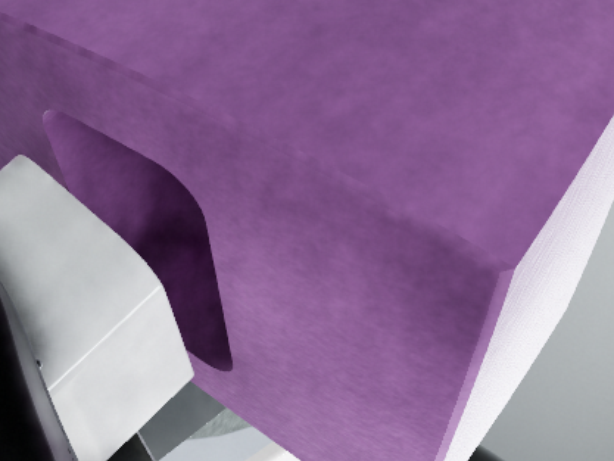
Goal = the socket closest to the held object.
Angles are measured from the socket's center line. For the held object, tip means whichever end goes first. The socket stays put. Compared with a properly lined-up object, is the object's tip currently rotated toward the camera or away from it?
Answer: The tip is rotated 9° toward the camera.
